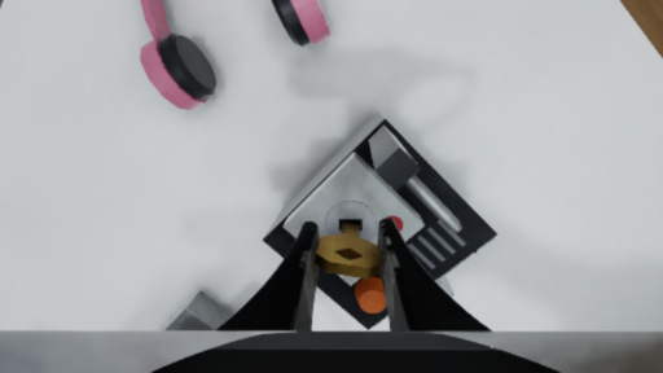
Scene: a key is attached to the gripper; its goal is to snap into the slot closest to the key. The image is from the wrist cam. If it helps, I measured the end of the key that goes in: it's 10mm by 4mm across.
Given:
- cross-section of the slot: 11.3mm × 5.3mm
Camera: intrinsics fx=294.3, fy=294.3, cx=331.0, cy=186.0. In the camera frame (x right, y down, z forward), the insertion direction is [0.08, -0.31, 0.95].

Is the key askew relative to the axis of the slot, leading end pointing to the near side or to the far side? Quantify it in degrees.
far side, 6°
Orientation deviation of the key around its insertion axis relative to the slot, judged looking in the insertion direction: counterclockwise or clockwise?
clockwise
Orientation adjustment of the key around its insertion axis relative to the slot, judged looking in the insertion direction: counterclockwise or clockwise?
counterclockwise
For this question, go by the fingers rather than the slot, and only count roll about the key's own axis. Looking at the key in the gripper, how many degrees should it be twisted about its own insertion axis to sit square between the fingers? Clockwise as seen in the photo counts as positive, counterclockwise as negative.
-10°
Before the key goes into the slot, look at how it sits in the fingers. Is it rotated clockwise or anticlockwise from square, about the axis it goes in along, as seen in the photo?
It's rotated clockwise from square.
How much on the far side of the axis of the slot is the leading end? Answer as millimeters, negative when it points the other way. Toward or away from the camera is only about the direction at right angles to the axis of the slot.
0.0
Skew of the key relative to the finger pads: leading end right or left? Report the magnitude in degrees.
right, 2°
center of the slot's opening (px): [350, 224]
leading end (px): [350, 225]
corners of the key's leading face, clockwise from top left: [343, 221], [358, 224], [357, 228], [342, 226]
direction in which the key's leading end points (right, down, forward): [0.09, -0.21, 0.97]
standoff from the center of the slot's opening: 0.4 mm
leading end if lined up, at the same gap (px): [350, 225]
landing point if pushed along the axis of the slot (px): [350, 225]
